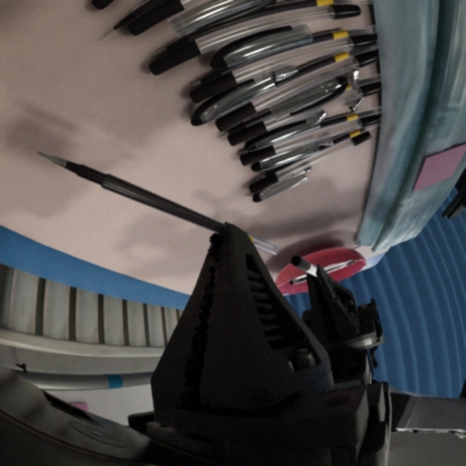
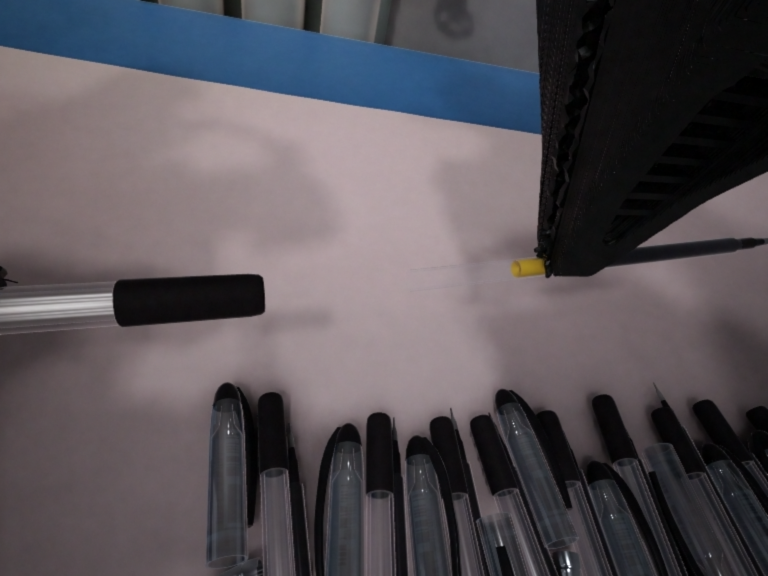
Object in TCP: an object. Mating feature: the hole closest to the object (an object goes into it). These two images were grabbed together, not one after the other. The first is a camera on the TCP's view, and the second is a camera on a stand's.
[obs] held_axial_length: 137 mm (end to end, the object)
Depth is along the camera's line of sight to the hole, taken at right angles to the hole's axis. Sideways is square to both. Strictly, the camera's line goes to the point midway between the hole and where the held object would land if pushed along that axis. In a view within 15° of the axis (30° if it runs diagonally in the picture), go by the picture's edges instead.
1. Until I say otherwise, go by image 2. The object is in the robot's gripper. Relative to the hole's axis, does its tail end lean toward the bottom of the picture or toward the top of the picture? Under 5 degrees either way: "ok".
ok
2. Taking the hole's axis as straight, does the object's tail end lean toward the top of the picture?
yes
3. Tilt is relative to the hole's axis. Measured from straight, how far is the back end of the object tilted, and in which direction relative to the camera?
3°, toward the camera
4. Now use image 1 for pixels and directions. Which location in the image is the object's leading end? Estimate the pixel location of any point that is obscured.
(274, 250)
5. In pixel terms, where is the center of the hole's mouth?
(295, 260)
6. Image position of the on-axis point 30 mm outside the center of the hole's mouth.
(279, 250)
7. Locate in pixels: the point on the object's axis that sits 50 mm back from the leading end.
(228, 231)
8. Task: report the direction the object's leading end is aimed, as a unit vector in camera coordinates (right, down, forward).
[0.59, 0.25, 0.77]
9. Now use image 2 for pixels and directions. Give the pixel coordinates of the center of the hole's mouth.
(263, 294)
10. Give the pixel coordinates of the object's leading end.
(409, 280)
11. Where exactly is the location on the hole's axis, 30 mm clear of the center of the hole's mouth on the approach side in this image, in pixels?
(388, 289)
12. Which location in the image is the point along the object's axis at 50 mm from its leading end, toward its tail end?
(573, 262)
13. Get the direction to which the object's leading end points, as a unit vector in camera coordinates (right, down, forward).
[-0.94, 0.11, -0.31]
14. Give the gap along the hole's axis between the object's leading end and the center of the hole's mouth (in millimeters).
36 mm
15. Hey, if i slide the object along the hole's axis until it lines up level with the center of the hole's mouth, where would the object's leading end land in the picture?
(262, 286)
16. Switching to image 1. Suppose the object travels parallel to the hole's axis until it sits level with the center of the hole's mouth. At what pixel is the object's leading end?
(294, 262)
